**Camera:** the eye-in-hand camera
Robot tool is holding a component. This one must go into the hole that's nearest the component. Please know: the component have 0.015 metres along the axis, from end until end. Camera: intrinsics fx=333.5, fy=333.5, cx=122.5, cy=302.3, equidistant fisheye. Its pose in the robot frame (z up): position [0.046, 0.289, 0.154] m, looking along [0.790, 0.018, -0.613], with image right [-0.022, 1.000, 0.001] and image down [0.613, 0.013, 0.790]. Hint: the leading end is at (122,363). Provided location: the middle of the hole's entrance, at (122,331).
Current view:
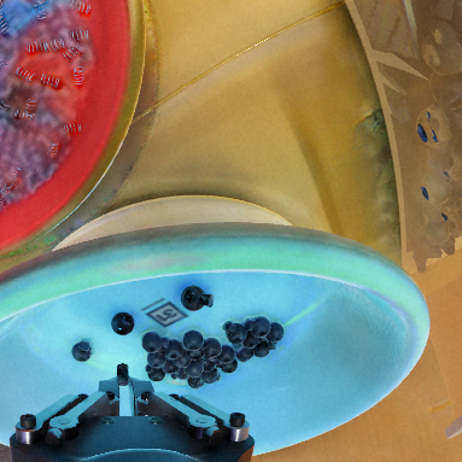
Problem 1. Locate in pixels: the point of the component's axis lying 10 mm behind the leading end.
(122,376)
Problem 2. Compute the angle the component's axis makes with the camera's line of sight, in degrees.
63.4
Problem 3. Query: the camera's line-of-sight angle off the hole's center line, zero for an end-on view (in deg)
57.1
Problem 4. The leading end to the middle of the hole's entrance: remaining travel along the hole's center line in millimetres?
26.0 mm
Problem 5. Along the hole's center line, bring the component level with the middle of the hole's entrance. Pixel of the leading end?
(122,332)
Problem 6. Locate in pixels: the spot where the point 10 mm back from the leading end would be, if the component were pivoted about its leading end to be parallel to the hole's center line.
(122,376)
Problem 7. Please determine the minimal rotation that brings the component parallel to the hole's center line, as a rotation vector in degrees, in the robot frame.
[1, -1, 0]
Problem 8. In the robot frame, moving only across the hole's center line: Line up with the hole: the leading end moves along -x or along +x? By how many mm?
1.7 mm -x
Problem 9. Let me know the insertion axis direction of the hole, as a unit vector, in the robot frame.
[0.00, 0.00, -1.00]
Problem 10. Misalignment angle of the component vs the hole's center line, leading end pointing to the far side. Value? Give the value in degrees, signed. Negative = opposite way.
-0.8
